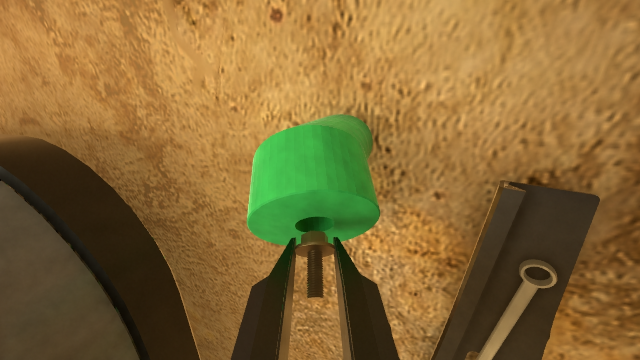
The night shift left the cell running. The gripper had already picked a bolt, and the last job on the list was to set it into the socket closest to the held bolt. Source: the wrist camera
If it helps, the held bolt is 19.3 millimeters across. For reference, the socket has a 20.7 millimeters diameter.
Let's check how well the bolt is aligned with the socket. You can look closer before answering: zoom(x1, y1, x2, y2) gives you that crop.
zoom(250, 180, 420, 350)
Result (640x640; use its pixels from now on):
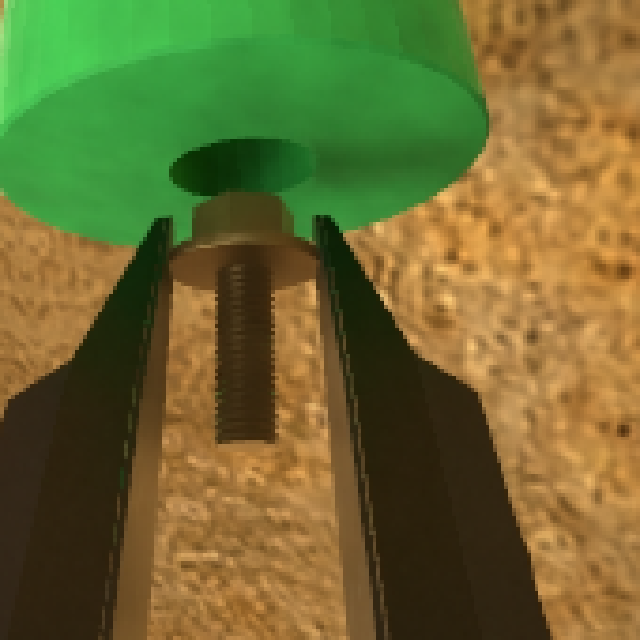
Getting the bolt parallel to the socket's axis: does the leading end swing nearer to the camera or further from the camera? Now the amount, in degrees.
Nearer, 1 degree
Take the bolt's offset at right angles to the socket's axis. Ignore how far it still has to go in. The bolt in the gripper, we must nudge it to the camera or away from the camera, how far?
Away from the camera, 6 mm.
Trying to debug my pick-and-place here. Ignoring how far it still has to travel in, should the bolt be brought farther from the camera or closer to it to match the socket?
Farther
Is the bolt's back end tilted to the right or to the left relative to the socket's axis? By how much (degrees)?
Left, 3 degrees
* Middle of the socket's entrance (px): (243, 170)
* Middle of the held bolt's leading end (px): (243, 208)
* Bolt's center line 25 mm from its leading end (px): (245, 421)
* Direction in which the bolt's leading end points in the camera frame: [-0.02, -0.81, 0.58]
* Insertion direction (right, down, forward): [-0.08, -0.82, 0.56]
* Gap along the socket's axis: 8 mm
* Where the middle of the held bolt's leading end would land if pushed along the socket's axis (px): (239, 152)
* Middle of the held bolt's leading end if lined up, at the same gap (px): (248, 224)
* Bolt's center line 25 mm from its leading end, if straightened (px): (259, 421)
